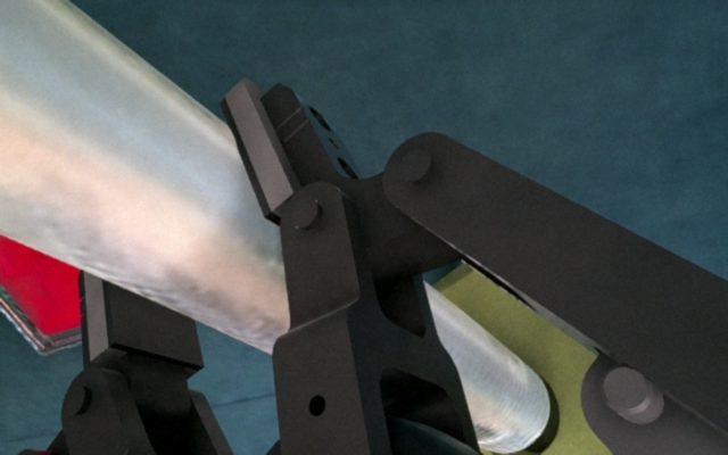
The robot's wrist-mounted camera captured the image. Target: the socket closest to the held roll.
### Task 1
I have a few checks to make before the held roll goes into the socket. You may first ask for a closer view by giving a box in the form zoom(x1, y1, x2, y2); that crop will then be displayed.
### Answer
zoom(460, 265, 650, 455)
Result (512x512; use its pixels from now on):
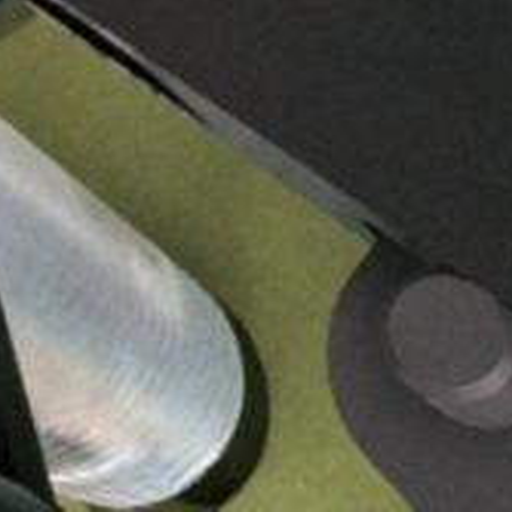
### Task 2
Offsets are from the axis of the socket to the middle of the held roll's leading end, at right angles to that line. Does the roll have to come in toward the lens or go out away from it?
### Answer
out
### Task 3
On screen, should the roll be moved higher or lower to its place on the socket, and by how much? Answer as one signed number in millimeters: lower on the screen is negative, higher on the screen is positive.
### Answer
-2 mm
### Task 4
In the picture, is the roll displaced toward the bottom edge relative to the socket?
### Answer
No
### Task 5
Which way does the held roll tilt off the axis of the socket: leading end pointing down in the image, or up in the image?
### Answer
down
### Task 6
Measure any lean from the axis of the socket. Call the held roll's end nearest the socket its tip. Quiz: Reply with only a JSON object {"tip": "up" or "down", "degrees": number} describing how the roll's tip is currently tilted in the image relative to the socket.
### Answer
{"tip": "down", "degrees": 15.9}
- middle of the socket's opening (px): (141, 394)
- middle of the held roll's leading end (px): (128, 384)
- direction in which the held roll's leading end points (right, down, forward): [0.57, 0.45, 0.69]
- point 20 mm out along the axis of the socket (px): (84, 402)
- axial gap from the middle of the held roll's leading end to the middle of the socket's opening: 6 mm
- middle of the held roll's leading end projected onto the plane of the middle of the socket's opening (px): (143, 382)
